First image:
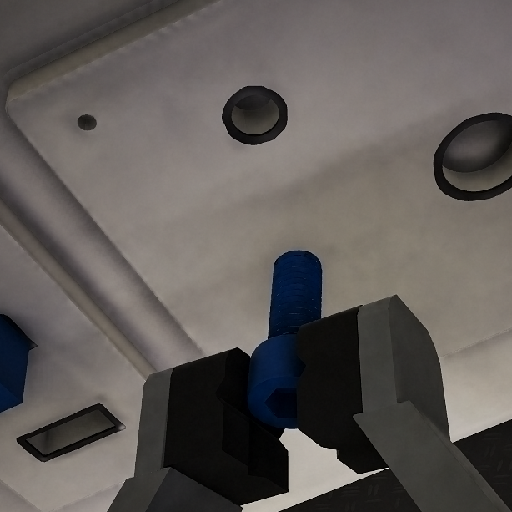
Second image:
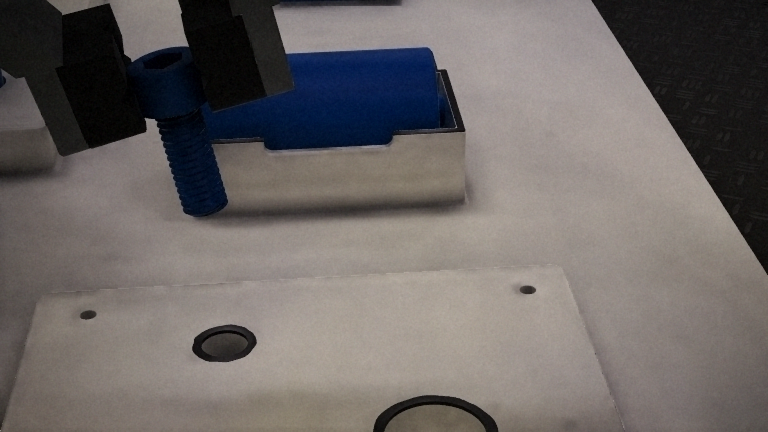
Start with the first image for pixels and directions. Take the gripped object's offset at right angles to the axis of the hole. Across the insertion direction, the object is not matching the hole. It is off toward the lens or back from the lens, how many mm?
Back from the lens, 8.6 mm.
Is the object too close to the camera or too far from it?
Too far
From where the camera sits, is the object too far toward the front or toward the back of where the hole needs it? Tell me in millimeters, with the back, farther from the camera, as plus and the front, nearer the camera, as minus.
+8.6 mm
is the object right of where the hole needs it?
yes
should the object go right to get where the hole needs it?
no
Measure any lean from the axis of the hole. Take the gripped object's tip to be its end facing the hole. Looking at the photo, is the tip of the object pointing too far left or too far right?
It's pointing too far right.
